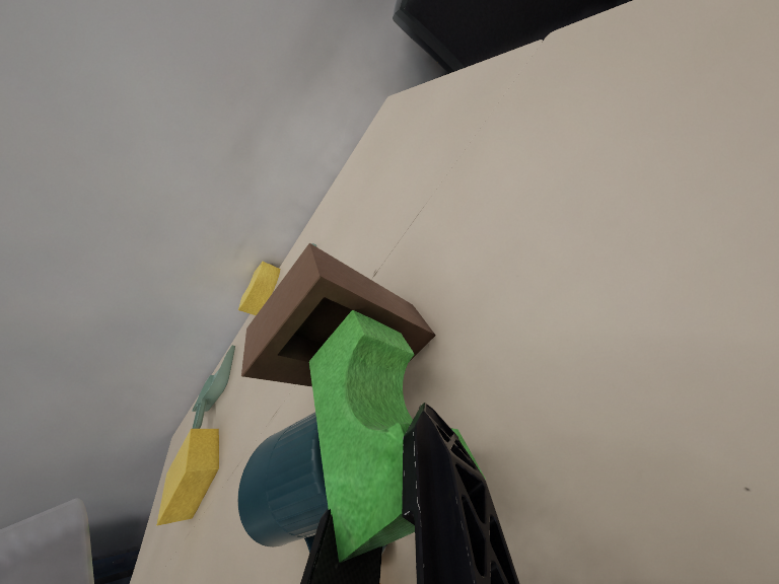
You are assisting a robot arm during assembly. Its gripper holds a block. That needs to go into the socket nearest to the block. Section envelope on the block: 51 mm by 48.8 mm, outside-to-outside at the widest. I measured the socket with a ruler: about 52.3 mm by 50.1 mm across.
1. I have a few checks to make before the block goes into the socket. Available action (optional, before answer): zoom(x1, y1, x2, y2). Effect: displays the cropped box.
zoom(250, 270, 490, 510)
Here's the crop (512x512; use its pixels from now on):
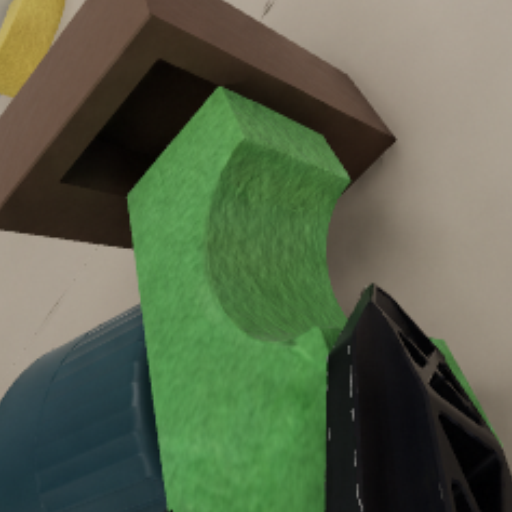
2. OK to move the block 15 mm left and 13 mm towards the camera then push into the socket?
Yes. It's already straight, so go ahead.
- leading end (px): (230, 161)
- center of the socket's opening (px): (176, 145)
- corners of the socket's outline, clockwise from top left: (158, 58), (279, 112), (189, 211), (58, 182)
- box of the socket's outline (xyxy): [58, 58, 279, 211]
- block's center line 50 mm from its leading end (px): (278, 295)
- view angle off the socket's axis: 46.8 degrees
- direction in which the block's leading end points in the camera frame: [-0.36, -0.54, 0.76]
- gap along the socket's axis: 4 mm
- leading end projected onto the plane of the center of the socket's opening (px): (227, 153)
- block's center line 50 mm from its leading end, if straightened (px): (281, 297)
